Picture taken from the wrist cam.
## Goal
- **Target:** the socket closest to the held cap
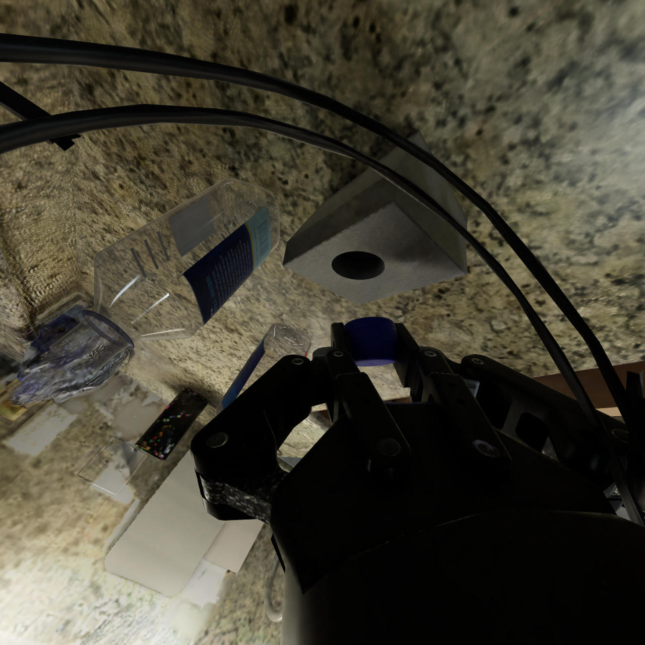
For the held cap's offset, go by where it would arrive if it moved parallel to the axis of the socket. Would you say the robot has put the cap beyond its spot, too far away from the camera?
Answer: Yes
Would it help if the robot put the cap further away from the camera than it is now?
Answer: No
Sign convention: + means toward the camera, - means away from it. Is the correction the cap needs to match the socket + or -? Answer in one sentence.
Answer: The correction is +.
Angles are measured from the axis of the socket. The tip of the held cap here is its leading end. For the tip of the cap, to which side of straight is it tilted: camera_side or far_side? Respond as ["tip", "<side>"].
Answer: ["tip", "camera_side"]
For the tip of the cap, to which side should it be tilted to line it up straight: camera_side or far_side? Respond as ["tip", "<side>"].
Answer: ["tip", "far_side"]
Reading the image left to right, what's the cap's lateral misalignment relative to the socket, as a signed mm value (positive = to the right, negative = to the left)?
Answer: +9 mm
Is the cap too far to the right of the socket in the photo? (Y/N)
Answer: Y
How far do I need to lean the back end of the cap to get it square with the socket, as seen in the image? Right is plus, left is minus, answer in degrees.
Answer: -9°
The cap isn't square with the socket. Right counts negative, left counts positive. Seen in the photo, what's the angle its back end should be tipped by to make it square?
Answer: 9°
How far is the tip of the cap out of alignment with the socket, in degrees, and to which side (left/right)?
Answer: 9 degrees, left
